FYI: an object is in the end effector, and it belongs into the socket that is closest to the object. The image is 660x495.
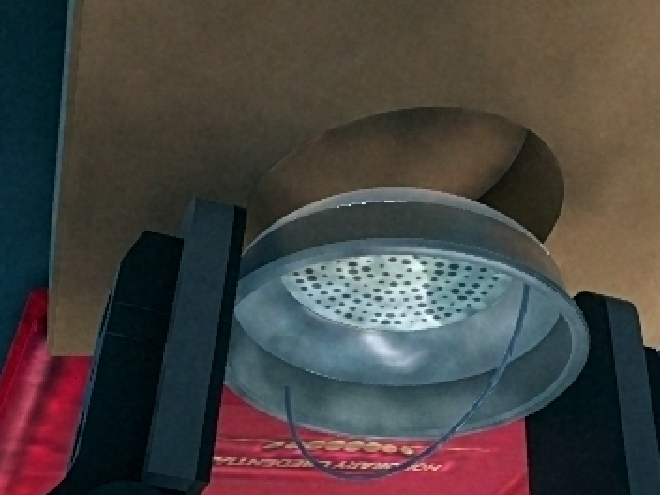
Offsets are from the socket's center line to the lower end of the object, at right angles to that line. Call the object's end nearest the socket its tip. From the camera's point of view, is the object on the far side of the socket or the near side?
The near side
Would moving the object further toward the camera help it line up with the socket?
No
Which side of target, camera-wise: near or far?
Near.
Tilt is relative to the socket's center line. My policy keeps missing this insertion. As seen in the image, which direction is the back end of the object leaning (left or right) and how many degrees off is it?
Left, 11 degrees
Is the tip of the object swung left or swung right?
It's swung right.
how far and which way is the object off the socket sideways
2.3 mm left
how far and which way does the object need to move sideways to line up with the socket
2.3 mm right
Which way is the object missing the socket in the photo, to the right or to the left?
It's missing it to the left.
